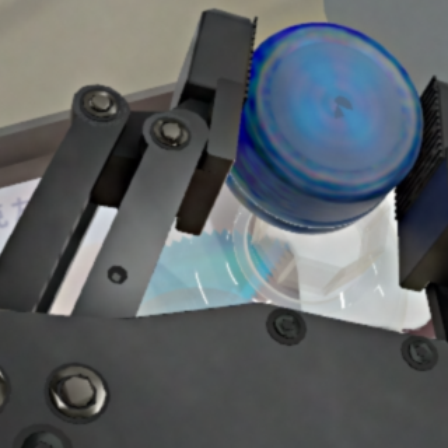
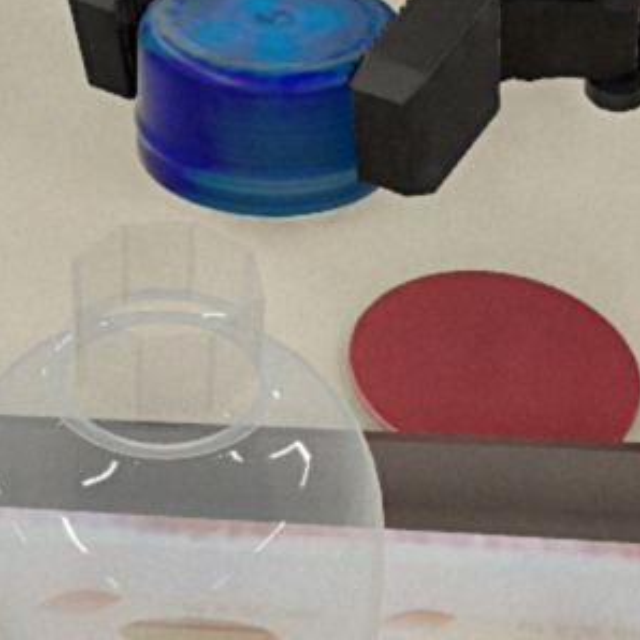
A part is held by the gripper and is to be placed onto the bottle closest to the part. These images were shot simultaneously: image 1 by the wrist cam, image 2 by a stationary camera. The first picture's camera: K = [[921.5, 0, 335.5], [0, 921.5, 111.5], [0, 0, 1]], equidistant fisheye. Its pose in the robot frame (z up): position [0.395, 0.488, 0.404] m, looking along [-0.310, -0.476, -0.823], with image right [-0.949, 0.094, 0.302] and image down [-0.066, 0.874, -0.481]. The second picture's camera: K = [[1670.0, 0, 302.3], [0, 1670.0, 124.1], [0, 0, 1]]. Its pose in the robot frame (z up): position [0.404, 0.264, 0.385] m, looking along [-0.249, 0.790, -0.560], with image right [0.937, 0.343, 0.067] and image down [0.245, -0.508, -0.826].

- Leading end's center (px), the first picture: (301, 147)
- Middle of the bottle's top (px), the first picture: (330, 212)
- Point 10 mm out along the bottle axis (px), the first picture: (346, 191)
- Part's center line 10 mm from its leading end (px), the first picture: (321, 123)
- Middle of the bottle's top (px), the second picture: (166, 279)
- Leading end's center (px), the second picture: (268, 148)
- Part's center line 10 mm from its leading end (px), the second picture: (271, 74)
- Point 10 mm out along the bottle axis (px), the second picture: (168, 218)
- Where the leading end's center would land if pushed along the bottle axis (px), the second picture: (257, 310)
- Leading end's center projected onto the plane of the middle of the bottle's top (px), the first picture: (266, 206)
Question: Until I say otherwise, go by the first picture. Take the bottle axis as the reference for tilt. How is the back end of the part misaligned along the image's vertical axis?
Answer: Tilted down
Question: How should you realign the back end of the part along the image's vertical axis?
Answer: Tilt it up
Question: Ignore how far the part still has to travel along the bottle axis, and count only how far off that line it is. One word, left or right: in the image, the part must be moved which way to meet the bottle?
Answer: right
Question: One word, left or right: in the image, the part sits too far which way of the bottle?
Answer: left
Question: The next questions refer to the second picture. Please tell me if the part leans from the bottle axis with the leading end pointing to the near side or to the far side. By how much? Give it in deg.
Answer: 5° to the near side
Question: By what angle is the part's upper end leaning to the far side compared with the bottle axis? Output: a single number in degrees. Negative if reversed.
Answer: 5
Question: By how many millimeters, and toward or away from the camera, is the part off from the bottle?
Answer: 5.3 mm toward the camera.
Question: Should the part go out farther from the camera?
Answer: Yes
